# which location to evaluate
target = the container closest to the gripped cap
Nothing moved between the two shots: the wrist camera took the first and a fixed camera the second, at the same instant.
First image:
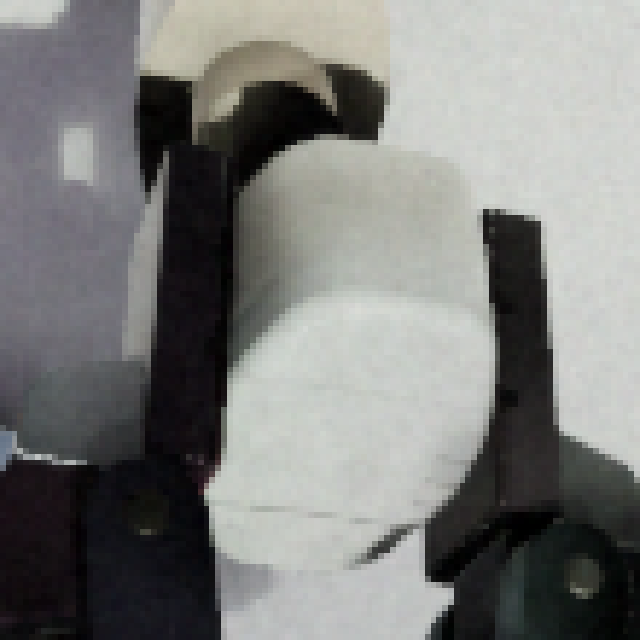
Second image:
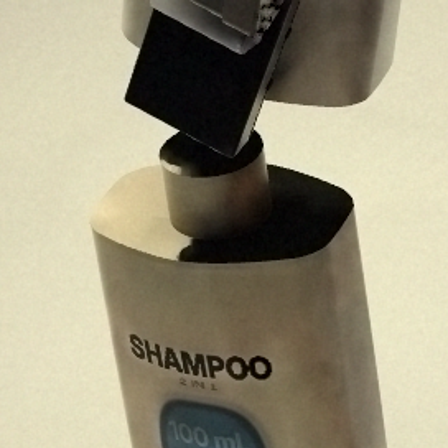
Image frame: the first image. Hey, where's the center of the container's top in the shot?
(269, 149)
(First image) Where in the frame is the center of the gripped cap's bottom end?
(329, 295)
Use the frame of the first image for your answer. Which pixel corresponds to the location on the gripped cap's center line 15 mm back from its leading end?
(334, 397)
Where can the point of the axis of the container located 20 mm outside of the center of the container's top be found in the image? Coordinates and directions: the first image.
(283, 234)
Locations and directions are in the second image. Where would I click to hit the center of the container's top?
(210, 148)
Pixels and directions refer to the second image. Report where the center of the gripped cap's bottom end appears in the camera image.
(257, 41)
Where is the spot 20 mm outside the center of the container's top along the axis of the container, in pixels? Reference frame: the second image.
(194, 47)
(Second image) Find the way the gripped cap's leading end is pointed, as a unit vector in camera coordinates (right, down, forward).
[-0.09, 0.75, 0.66]
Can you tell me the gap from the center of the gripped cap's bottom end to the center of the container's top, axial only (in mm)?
17.7
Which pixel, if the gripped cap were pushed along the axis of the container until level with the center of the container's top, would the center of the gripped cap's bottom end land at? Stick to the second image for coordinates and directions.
(270, 130)
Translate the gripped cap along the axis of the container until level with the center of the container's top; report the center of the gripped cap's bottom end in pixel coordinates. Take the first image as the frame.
(313, 216)
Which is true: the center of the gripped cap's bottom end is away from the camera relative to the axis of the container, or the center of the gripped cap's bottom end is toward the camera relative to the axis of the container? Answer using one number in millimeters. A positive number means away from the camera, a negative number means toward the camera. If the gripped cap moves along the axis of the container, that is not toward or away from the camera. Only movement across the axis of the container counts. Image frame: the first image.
10.3
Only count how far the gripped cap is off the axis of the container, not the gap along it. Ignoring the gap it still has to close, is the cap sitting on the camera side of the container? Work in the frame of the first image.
No
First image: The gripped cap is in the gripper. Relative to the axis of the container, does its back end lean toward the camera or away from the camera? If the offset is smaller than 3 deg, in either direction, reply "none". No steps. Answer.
Away
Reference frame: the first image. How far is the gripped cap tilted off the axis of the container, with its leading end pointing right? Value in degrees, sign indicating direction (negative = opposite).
5
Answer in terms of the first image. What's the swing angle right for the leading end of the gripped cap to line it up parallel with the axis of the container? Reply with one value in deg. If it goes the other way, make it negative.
-5
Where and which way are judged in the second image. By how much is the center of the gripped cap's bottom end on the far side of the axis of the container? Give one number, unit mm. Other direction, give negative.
2.9
